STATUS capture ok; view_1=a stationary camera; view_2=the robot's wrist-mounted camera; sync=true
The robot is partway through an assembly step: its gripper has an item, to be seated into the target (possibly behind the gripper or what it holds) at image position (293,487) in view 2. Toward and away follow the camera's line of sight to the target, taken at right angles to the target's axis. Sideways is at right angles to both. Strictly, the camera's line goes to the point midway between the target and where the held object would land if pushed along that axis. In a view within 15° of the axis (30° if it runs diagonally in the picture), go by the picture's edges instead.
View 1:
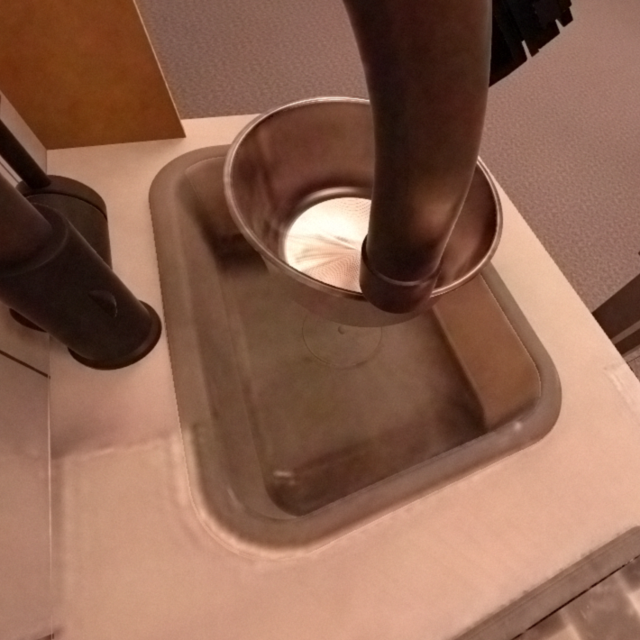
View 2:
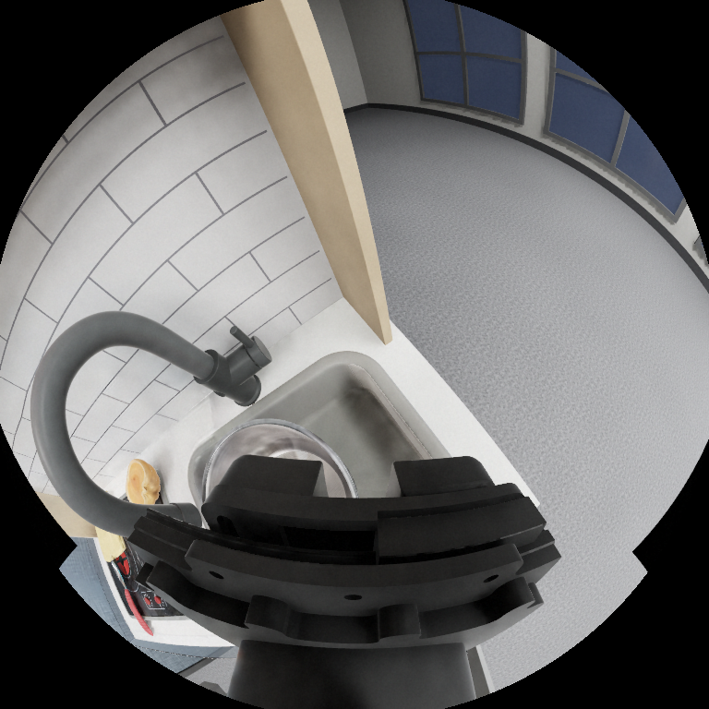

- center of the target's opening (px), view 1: [343, 273]
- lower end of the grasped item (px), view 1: [361, 251]
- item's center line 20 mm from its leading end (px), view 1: [366, 226]
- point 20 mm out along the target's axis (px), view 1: [344, 250]
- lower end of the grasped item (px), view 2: [298, 498]
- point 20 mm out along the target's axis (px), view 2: [282, 489]
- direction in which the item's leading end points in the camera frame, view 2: [0.23, 0.35, 0.91]
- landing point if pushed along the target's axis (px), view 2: [303, 496]
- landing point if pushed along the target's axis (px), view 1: [360, 263]
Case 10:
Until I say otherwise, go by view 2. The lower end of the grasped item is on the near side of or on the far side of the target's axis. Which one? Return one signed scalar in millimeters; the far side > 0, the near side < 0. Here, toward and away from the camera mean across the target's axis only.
-7.8
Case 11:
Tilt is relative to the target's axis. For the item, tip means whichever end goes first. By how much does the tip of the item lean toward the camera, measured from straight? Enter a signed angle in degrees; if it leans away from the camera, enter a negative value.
2°
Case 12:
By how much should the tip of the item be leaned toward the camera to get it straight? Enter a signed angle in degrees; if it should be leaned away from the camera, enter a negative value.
-2°
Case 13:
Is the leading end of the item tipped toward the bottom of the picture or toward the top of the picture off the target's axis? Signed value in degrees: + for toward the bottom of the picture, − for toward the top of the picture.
-4
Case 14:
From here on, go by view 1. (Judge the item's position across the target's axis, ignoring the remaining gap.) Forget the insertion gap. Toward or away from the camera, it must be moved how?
Toward the camera
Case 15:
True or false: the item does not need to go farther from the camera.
True
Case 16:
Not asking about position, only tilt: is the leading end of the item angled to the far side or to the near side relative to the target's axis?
far side
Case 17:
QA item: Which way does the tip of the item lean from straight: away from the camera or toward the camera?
The tip leans 2° away from the camera.
